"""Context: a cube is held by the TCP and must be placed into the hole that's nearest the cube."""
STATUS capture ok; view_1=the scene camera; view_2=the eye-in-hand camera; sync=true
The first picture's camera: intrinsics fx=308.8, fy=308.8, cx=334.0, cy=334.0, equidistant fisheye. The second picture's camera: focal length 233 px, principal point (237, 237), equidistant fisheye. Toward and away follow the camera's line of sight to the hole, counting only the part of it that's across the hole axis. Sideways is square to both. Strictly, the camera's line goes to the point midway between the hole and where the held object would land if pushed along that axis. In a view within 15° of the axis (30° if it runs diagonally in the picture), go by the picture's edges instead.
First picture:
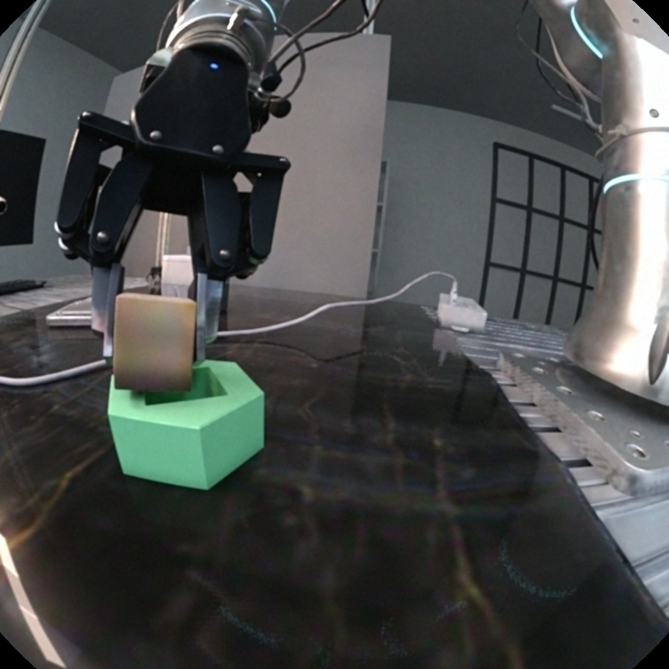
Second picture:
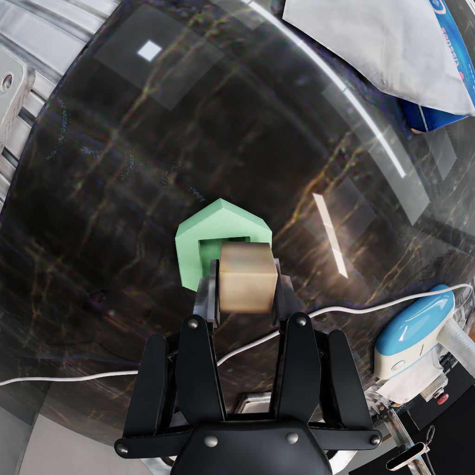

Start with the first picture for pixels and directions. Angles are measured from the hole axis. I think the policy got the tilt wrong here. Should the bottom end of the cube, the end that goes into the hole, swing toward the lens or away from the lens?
away
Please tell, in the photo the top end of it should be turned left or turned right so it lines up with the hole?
left
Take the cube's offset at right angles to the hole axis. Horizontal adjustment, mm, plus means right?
12.4 mm
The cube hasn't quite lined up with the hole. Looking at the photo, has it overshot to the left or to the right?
It has overshot to the left.
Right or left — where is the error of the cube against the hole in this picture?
Left
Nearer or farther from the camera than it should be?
nearer
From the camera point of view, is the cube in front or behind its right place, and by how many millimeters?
In front, 1.4 mm
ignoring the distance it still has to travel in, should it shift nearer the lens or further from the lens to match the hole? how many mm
further from the lens, 1.4 mm
